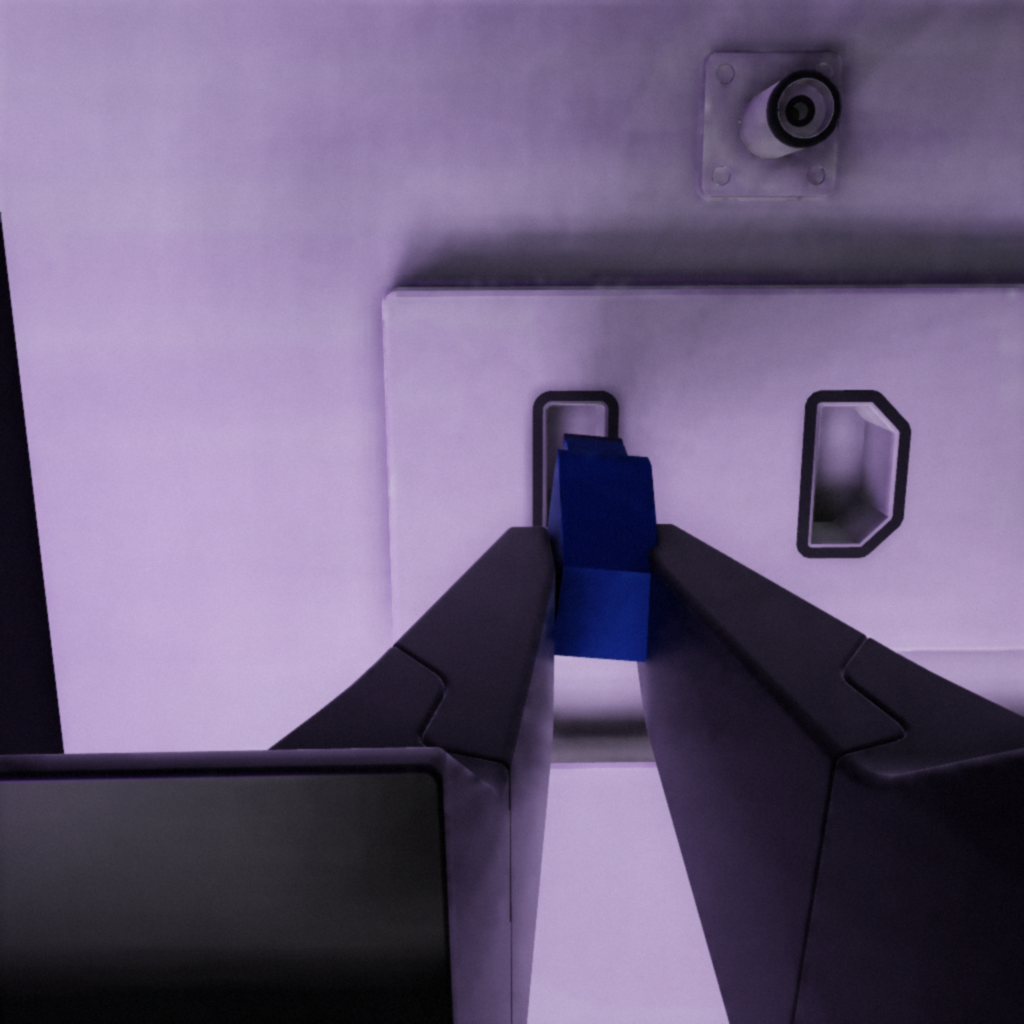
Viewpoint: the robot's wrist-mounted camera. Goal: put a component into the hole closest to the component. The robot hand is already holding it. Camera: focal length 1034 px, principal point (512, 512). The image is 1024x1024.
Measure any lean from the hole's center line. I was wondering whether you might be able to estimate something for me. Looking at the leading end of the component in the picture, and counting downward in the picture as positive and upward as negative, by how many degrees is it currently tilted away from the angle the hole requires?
-10°

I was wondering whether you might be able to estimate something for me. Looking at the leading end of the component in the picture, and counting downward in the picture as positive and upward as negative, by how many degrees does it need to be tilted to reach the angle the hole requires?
+10°

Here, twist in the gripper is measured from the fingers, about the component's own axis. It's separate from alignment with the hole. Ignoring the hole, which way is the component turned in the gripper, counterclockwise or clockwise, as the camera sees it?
It's turned clockwise in the gripper.

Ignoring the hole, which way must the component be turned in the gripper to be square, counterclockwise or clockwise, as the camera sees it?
It must be turned counterclockwise in the gripper.

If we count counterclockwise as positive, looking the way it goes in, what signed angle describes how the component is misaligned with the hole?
-6°

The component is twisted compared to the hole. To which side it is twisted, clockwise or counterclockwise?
Clockwise

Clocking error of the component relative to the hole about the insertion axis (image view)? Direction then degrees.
CW 6 deg
